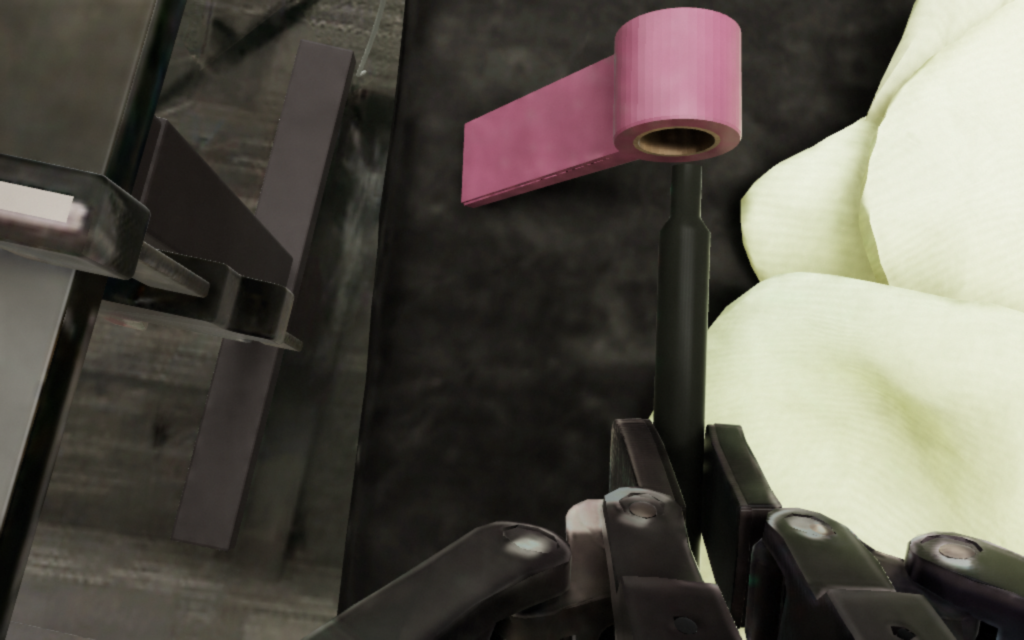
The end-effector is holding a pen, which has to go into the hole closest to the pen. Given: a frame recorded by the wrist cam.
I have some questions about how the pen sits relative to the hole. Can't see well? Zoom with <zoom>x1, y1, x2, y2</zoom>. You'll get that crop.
<zoom>570, 80, 810, 320</zoom>
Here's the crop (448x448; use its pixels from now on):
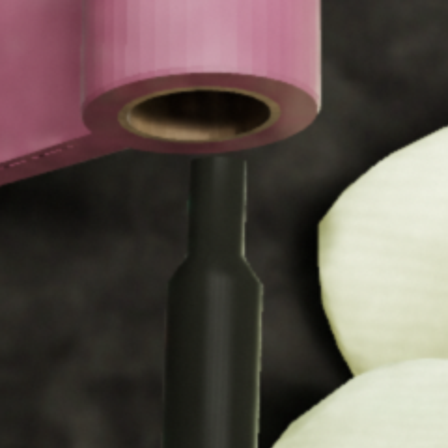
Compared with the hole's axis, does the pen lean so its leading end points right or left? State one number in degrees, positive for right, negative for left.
1.5
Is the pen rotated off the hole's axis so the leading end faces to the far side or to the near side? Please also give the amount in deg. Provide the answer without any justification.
near side, 7.9°
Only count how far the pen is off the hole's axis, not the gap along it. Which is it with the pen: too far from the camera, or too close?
Too far from the camera, 1.7 mm.
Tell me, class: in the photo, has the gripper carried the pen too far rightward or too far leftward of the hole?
It has carried it too far rightward.
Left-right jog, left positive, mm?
2.0 mm
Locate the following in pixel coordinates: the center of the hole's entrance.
(198, 116)
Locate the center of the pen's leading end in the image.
(217, 162)
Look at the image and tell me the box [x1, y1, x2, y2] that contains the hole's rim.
[127, 90, 271, 139]
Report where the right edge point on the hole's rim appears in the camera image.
(271, 113)
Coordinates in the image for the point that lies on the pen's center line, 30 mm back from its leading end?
(208, 444)
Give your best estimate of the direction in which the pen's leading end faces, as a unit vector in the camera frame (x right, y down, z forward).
[0.03, -1.00, 0.00]
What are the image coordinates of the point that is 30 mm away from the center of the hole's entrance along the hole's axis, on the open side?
(196, 395)
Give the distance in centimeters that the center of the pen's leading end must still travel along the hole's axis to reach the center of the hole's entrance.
0.46 cm
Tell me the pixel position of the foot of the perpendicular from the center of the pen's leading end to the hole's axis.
(198, 157)
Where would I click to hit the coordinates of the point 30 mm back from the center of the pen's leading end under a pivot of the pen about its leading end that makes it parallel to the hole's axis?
(216, 441)
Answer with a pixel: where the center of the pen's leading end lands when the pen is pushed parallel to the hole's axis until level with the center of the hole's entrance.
(217, 120)
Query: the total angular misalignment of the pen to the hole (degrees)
8.0°
